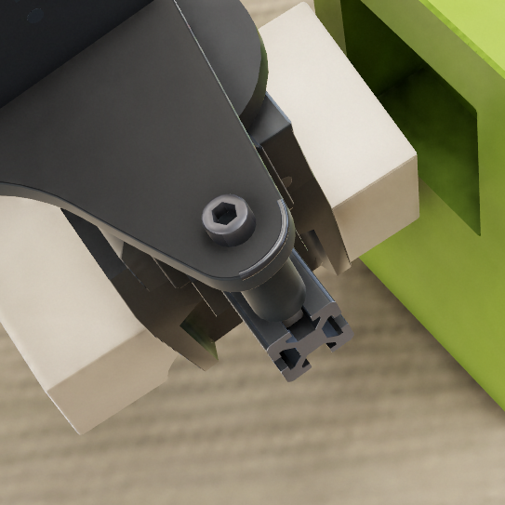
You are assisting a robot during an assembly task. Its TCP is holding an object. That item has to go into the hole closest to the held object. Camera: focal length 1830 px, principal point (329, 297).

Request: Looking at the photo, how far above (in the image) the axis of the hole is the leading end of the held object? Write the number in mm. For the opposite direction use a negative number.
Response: 3.6

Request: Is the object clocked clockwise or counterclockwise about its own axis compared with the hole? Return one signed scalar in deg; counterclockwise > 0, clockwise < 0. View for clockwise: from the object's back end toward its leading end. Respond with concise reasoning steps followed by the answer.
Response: Across its leading end, its midline runs from (313, 37) to (422, 186)
Matched to the hole, that would run from (316, 49) to (420, 174)
So it's rolled about 15° clockwise
Final answer: -15

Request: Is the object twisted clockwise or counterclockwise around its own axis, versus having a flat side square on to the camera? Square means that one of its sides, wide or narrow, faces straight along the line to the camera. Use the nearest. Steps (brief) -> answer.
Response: Across its leading end, its midline runs from (313, 37) to (422, 186)
Square to the camera, that would run from (314, 27) to (418, 193)
So it's rolled about 20° counterclockwise
Final answer: Counterclockwise

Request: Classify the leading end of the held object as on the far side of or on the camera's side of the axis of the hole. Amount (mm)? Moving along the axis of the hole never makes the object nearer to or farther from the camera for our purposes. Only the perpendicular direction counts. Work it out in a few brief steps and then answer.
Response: Leading end at (367, 110), hole at (410, 110)
Gap along the axis ≈ 4.4 mm
Pushed straight in, it lands at (389, 95)
Its miss has a component of 9.3 px away from the camera
Scale that way ≈ 2.32 px/mm
Offset = 9.3 / 2.32 = 4.0 mm
Final answer: Far side, 4.0 mm

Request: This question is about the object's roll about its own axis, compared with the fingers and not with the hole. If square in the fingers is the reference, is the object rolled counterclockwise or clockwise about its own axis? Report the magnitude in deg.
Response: Clockwise, 15 deg

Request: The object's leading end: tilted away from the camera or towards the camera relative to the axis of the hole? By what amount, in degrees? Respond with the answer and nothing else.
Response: Towards, 8 deg

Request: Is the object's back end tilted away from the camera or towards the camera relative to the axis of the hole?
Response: Away
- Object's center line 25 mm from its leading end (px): (228, 198)
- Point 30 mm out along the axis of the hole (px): (249, 216)
